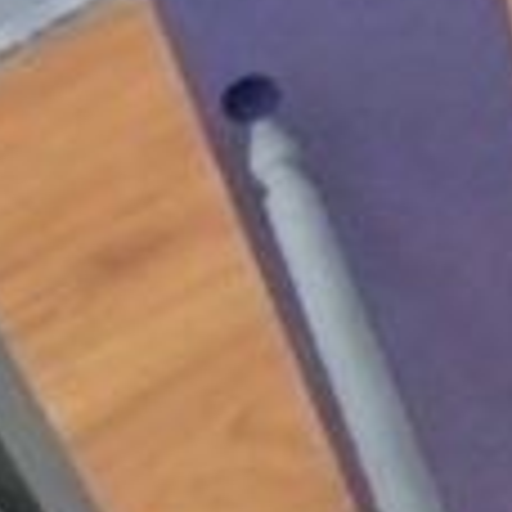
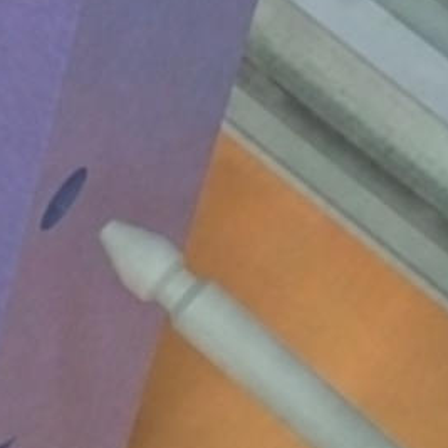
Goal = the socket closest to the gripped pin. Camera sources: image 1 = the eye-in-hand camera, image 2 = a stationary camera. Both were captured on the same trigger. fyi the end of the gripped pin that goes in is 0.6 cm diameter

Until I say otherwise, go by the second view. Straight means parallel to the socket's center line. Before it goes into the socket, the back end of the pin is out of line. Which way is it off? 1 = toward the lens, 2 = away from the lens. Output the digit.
2

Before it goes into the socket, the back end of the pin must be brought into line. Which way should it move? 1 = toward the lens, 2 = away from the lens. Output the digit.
1

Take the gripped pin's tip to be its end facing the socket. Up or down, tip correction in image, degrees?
Down 6°

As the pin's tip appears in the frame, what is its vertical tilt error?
Tip tilted up

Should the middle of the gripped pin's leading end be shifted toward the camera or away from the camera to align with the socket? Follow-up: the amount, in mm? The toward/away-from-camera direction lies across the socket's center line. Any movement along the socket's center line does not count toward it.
Toward, 0.2 mm
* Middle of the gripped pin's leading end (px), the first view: (262, 123)
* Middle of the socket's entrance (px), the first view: (250, 99)
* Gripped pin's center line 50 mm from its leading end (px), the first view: (396, 473)
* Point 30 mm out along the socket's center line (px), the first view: (313, 261)
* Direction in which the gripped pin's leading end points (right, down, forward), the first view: [-0.32, -0.74, 0.59]
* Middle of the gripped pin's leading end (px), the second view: (104, 226)
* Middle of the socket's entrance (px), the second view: (64, 198)
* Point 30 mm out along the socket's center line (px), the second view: (309, 371)
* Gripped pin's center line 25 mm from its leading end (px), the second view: (296, 395)
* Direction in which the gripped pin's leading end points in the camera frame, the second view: [-0.74, -0.65, 0.16]
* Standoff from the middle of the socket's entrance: 4.9 mm
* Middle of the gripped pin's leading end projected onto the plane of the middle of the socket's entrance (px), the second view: (65, 198)
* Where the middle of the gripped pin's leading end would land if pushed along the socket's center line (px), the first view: (252, 99)
